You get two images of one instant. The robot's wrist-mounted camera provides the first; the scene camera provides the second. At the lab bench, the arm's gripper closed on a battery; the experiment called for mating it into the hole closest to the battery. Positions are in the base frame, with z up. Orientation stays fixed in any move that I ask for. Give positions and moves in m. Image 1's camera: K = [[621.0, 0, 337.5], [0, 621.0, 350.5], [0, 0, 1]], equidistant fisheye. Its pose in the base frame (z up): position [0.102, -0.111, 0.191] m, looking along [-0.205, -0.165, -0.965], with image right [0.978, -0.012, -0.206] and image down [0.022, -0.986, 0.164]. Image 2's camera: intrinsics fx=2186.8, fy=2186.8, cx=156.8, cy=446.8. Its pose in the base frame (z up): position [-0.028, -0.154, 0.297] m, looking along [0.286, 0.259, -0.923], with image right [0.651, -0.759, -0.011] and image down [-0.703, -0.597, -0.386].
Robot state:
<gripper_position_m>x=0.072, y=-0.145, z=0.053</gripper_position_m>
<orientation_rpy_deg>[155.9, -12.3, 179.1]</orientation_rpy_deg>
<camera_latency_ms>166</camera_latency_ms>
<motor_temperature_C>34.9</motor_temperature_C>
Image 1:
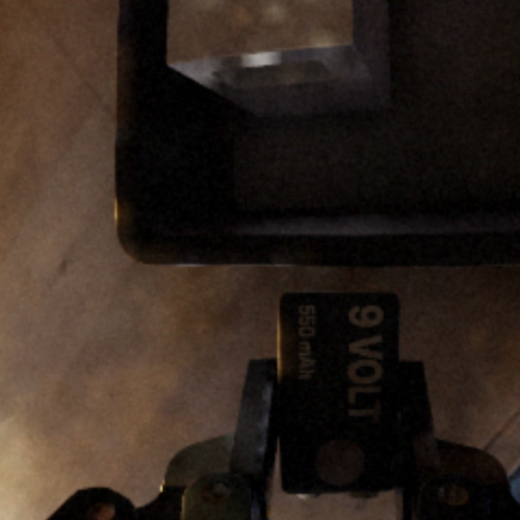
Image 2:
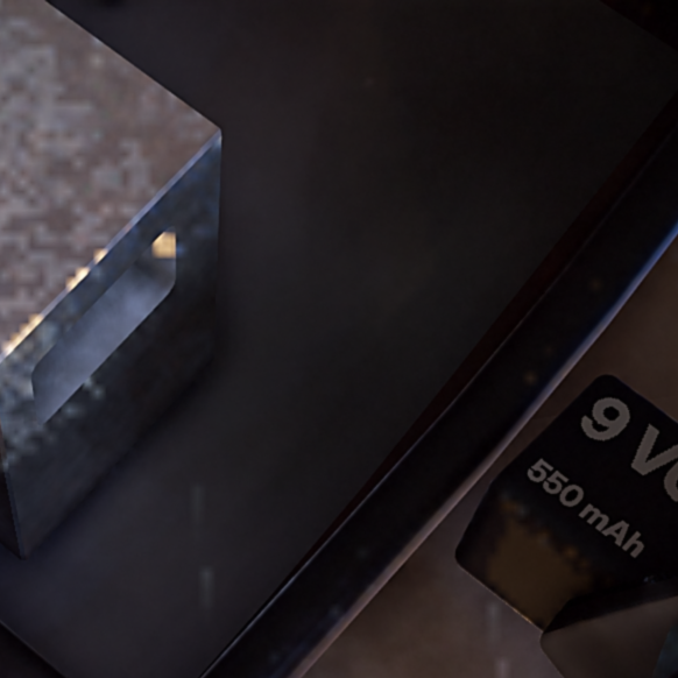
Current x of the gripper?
0.072

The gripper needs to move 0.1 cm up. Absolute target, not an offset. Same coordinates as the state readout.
x=0.072, y=-0.145, z=0.054
